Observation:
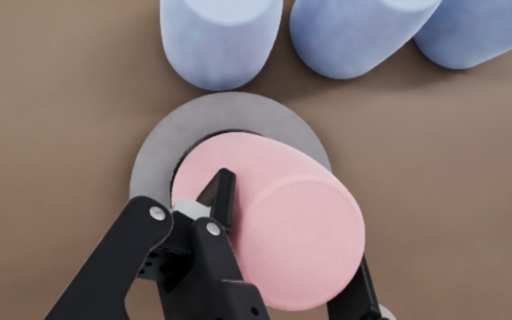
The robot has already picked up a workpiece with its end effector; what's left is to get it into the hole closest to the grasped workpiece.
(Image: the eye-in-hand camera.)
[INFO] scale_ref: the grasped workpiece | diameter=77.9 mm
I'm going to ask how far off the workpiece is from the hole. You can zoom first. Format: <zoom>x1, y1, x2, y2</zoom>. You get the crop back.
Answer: <zoom>140, 80, 380, 320</zoom>
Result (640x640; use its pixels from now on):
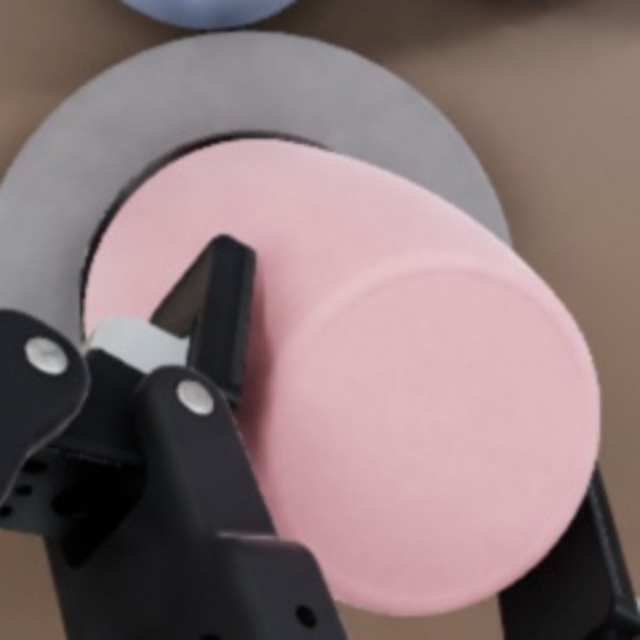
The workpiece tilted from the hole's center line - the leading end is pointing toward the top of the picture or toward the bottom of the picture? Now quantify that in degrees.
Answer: 7 degrees up
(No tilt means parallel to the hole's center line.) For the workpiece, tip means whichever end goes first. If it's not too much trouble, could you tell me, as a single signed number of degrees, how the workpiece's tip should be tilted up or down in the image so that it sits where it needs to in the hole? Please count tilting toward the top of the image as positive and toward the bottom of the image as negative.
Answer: -7°
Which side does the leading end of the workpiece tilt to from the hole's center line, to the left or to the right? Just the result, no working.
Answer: left
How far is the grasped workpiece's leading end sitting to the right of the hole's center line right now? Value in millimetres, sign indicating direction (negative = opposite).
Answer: -1
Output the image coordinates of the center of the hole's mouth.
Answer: (254, 304)
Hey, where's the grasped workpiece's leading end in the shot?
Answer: (257, 310)
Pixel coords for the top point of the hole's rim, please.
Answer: (254, 129)
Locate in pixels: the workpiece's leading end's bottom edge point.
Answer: (252, 477)
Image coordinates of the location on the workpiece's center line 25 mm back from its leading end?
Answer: (286, 330)
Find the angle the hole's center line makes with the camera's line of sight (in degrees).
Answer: 6
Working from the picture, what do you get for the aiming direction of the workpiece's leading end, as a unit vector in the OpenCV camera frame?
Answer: [-0.29, -0.09, 0.95]
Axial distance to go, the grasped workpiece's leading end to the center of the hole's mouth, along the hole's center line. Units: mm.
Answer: Unclear when looking along the axis: roughly 2 to 31 mm. A look from the side would settle it.
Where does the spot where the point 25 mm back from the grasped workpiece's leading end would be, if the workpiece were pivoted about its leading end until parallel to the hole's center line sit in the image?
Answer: (268, 317)
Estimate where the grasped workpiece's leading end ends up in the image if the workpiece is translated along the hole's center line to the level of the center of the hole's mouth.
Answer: (251, 306)
